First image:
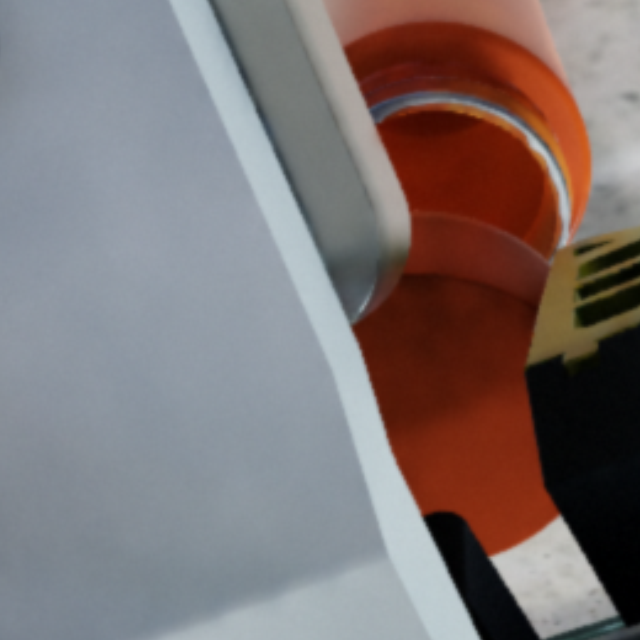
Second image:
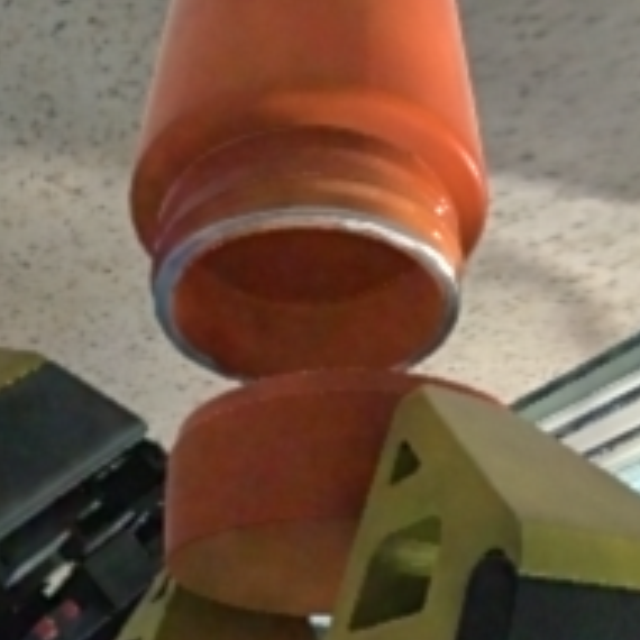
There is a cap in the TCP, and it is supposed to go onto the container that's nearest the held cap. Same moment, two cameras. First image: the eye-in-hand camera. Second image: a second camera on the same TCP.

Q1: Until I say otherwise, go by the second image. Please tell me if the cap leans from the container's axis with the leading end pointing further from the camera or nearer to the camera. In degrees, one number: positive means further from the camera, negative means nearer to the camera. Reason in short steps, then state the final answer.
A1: If it were straight, the cap would be seen about 64° from end-on
It's seen about 67° from end-on
Its rear end leans 67 - 64 = 3° further from the camera, so its leading end points nearer to the camera
=> -3

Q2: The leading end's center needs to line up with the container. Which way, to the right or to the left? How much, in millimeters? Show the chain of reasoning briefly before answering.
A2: Leading end at (352, 453), container at (306, 317)
Gap along the axis ≈ 12.7 mm
Pushed straight on, it lands at (350, 375)
Its miss has a component of 43.5 px to the right
Scale that way ≈ 7.11 px/mm
Offset = 43.5 / 7.11 = 6.1 mm
=> Left, 6.1 mm

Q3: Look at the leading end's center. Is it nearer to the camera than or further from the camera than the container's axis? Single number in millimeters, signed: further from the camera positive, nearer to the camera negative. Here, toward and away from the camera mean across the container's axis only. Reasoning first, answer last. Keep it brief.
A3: The second image: leading end at (352, 453), container at (306, 317)
The first image: leading end at (420, 359), container at (436, 224)
Let g be the gap along the axis, d the offset away from the second image's camera, and s the offset to the right in the second image
s ≈ 6.1 mm
In the second image it looks 19.0 mm out along the axis: 0.82 g + 0.57 d - 0.02 s = 19.0
In the first image it looks -3.5 mm across the axis (right is positive): -0.56 d + 0.83 s = -3.5
Solving: g = 12.7 mm, d = 15.3 mm
=> 15.3
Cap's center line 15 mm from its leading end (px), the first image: (417, 419)
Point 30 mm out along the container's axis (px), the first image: (441, 323)
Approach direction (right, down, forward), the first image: [-0.03, -0.50, 0.87]
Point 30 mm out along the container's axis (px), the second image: (305, 528)
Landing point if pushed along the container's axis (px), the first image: (418, 317)
